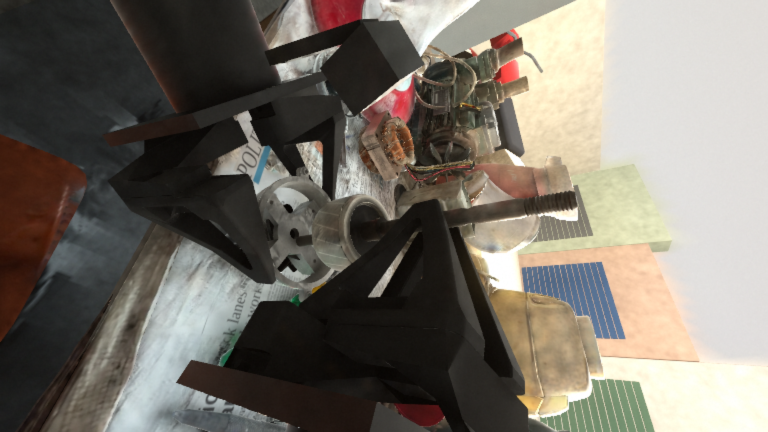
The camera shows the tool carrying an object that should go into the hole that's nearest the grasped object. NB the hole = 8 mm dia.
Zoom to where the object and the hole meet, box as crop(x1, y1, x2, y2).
crop(250, 190, 350, 290)
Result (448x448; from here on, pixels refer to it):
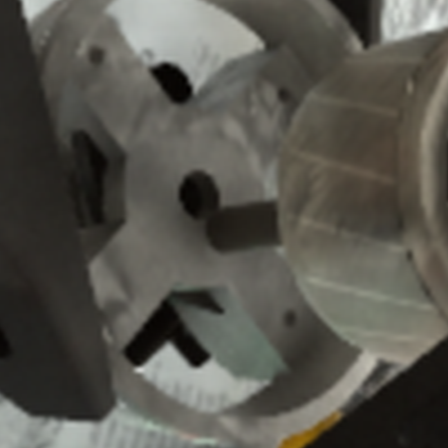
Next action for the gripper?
Tilt the object's tail end 8° away from the camera, pivoting on its leading end. Move the object 6.3 mm up in the image and 2.4 mm toward the camera. Then slide it straight in.
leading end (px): (225, 230)
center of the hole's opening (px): (199, 195)
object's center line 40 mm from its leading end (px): (393, 204)
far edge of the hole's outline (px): (218, 192)
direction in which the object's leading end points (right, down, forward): [-0.78, 0.15, 0.60]
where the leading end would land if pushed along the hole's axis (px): (217, 231)
